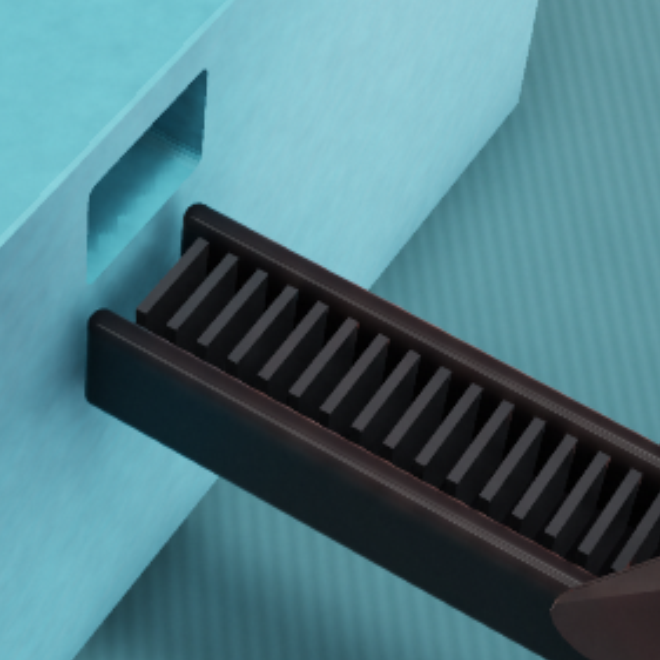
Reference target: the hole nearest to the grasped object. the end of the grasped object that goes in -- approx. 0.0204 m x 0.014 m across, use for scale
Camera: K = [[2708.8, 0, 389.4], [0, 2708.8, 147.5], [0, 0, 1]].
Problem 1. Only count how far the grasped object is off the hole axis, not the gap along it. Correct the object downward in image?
No
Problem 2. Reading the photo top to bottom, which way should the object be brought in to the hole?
Toward the top
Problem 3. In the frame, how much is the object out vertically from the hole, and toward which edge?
11.4 mm, toward the bottom edge
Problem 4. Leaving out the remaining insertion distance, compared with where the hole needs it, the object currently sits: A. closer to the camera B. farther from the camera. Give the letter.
B
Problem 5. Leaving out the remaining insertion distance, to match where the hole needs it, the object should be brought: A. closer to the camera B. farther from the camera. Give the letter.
A
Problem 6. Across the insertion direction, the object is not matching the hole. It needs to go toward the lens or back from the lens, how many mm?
Toward the lens, 9.5 mm.
